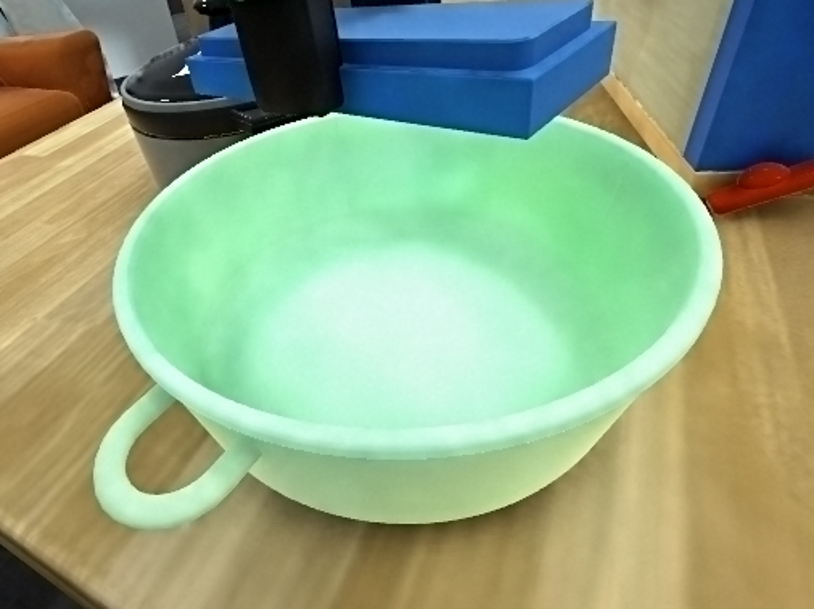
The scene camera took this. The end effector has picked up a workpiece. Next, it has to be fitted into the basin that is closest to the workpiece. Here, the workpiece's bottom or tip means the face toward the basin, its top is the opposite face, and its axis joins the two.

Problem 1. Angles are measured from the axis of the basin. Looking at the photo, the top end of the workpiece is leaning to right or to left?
left
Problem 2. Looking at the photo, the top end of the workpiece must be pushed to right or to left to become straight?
right
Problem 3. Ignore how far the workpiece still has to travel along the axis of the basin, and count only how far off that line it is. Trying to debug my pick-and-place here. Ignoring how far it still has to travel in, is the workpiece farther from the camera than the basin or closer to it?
Closer
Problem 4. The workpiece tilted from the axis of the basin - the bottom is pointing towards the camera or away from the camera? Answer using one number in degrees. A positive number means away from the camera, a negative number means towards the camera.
-2
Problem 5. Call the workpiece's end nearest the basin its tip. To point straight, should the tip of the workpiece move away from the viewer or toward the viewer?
away
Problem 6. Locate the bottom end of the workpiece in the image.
[360, 86]
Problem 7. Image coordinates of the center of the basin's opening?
[381, 204]
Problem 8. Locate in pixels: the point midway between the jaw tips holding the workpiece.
[354, 81]
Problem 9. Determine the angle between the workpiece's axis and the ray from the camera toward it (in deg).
74 degrees
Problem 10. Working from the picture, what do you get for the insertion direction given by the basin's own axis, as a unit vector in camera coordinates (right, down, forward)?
[0.15, 0.79, 0.60]
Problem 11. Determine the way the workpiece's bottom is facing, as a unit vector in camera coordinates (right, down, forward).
[0.19, 0.80, 0.57]
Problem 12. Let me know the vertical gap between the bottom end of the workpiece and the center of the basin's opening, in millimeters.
36 mm
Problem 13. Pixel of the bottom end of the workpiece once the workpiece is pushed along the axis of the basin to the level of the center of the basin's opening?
[371, 215]
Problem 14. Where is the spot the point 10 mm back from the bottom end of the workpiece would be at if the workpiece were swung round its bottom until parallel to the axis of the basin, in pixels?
[356, 41]
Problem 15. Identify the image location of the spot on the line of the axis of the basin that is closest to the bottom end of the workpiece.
[373, 77]
